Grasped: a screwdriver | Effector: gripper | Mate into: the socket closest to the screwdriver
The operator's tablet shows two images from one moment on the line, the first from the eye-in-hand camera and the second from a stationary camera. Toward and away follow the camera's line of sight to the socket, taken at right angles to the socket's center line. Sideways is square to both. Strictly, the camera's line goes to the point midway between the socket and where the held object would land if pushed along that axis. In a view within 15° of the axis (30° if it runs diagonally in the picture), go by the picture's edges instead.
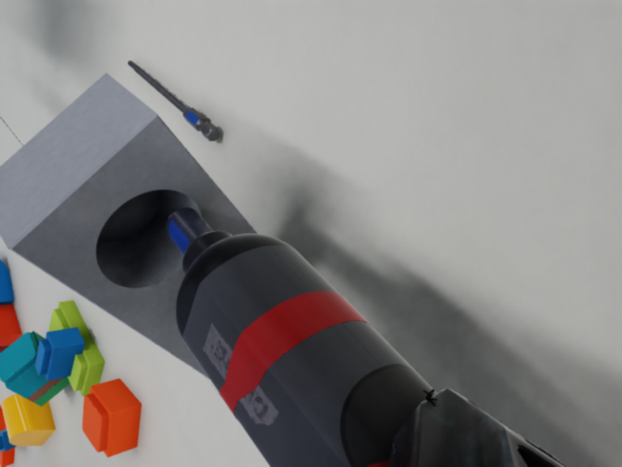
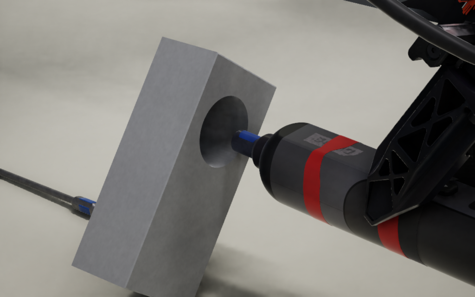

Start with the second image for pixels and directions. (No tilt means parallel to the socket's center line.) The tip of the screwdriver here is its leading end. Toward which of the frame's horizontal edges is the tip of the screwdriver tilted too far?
Toward the top edge

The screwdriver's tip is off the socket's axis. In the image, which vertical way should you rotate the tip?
Down

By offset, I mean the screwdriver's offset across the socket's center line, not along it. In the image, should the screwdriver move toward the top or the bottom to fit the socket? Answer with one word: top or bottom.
top

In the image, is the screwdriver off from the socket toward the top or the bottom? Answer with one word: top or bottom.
bottom

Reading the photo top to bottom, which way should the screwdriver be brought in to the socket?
Toward the top

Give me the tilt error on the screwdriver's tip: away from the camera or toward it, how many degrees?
Away from the camera, 4°

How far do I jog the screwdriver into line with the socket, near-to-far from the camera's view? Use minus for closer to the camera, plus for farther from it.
-9.5 mm

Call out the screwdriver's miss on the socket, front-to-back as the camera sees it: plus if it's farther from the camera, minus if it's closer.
+9.5 mm

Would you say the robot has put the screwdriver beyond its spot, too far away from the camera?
Yes
